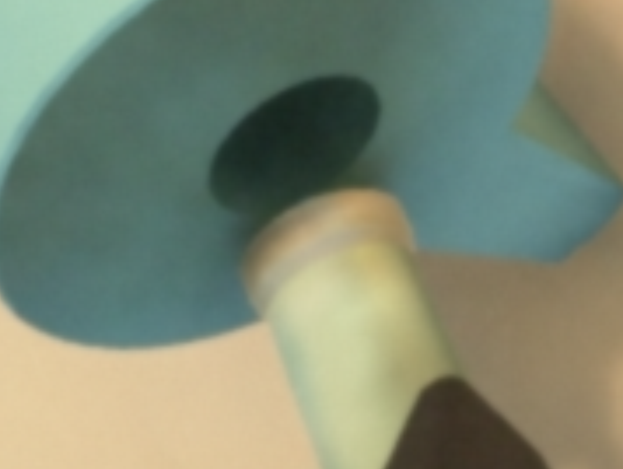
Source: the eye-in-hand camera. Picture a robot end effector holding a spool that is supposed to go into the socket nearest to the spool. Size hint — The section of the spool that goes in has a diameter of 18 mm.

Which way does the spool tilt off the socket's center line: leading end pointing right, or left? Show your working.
Leading end at [319, 234]
20 mm back along its center line: [388, 407]
If it were straight, that would be at [416, 388]
The difference has a component of 34.2 px left
At about 10.54 px/mm, that's 34.2 / 10.54 = 3.2 mm
Its back end leans asin(3.2 / 20) = 9° that way, so its leading end points right
=> right
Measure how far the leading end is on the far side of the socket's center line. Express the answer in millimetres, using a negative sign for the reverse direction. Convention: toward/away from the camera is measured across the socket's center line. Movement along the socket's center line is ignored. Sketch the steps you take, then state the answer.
Leading end at [319, 234], socket at [296, 146]
Gap along the axis ≈ 2.7 mm
Pushed straight in, it lands at [307, 215]
Its miss has a component of 63.8 px away from the camera
Scale that way ≈ 5.08 px/mm
Offset = 63.8 / 5.08 = 12.6 mm
=> 12.6
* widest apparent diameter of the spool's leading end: 173 px
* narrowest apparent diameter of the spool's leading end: 77 px
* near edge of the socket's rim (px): [267, 99]
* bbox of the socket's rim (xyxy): [208, 75, 380, 213]
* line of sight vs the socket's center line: 57°
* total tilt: 10°
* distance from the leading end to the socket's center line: 12.9 mm
